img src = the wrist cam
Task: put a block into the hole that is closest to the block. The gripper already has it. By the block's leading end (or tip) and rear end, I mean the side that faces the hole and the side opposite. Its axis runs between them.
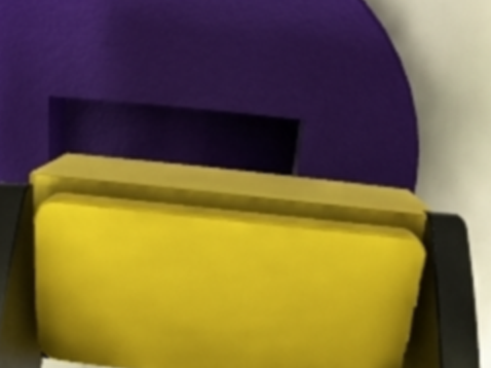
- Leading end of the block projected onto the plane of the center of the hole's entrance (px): [237, 171]
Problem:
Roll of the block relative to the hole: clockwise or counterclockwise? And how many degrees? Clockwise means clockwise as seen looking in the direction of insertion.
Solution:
0.1° clockwise
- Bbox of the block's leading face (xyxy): [64, 153, 408, 342]
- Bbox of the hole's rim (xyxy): [48, 95, 305, 243]
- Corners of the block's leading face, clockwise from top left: [66, 153], [408, 189], [379, 342], [64, 311]
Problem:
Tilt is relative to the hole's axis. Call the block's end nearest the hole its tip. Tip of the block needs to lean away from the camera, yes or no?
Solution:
No
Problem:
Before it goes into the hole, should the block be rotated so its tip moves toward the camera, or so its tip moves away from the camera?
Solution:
It should be rotated so its tip moves toward the camera.
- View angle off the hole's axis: 21.3°
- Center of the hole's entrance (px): [169, 170]
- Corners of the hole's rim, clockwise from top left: [48, 95], [305, 120], [287, 243], [50, 218]
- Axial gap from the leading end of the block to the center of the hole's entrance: 46.2 mm
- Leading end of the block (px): [228, 253]
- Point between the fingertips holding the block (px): [230, 192]
